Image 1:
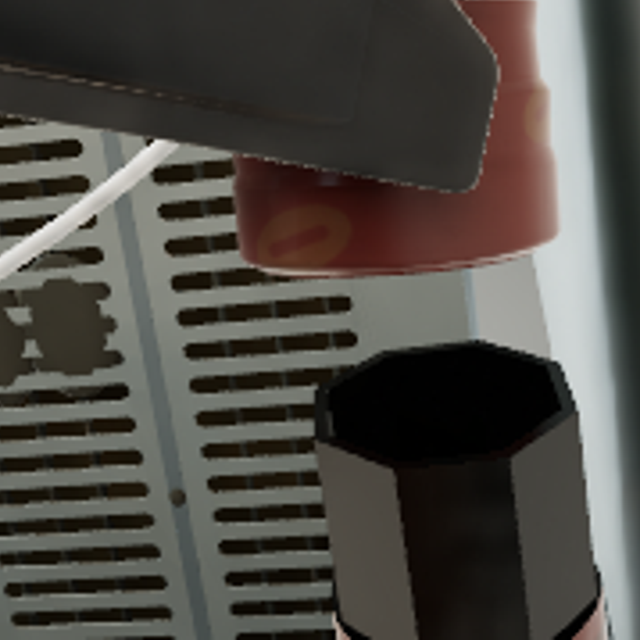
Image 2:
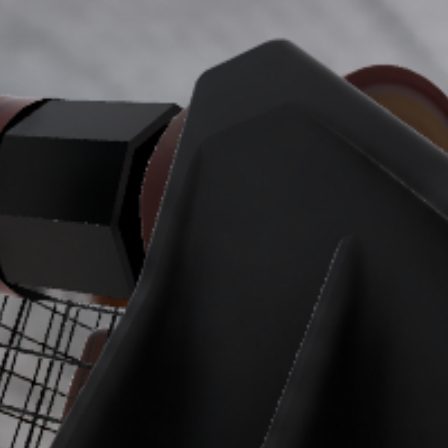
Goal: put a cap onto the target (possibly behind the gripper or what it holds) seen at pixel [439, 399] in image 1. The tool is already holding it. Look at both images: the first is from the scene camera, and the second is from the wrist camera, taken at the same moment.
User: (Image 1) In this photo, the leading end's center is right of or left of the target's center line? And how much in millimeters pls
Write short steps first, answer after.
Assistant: Leading end at (398, 258), target at (439, 399)
Gap along the axis ≈ 13.0 mm
Pushed straight on, it lands at (414, 375)
Its miss has a component of 21.8 px left
Scale that way ≈ 10.03 px/mm
Offset = 21.8 / 10.03 = 2.2 mm
Answer: Left, 2.2 mm

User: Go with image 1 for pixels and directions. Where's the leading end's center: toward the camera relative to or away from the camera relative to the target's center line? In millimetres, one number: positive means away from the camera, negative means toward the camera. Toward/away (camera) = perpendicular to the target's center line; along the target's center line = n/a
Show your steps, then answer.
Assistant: Image 1: leading end at (398, 258), target at (439, 399)
Image 2: leading end at (237, 223), target at (176, 210)
Let g be the gap along the axis, d the offset away from image 1's camera, and s the offset to the right in image 1
s ≈ -2.2 mm
In image 1 it looks 14.1 mm out along the axis: 0.89 g + 0.46 d = 14.1
In image 2 it looks 7.1 mm out along the axis: 0.82 g - 0.56 d + 0.13 s = 7.1
Solving: g = 12.9 mm, d = 5.7 mm
Answer: +5.7

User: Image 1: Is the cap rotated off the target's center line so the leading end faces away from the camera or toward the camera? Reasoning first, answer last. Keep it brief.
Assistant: If it were straight, the cap would be seen about 68° from end-on
It's seen about 84° from end-on
Its tail end leans 84 - 68 = 16° away from the camera, so its leading end points toward the camera
Answer: Toward

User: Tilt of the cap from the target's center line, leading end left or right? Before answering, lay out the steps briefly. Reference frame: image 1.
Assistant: Leading end at (398, 258)
10 mm back along its center line: (390, 159)
If it were straight, that would be at (386, 164)
The difference has a component of 4.6 px right
At about 10.16 px/mm, that's 4.6 / 10.16 = 0.5 mm
Its tail end leans asin(0.5 / 10) = 3° that way, so its leading end points left
Answer: Left

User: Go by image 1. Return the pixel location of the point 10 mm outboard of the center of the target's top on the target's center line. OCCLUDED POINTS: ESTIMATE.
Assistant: (427, 306)

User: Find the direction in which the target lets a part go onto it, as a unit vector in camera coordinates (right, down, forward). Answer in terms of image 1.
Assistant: [0.16, 0.95, 0.26]

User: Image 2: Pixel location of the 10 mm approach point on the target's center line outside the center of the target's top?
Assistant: (243, 216)

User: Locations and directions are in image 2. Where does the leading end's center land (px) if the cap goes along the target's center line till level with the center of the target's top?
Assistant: (148, 215)
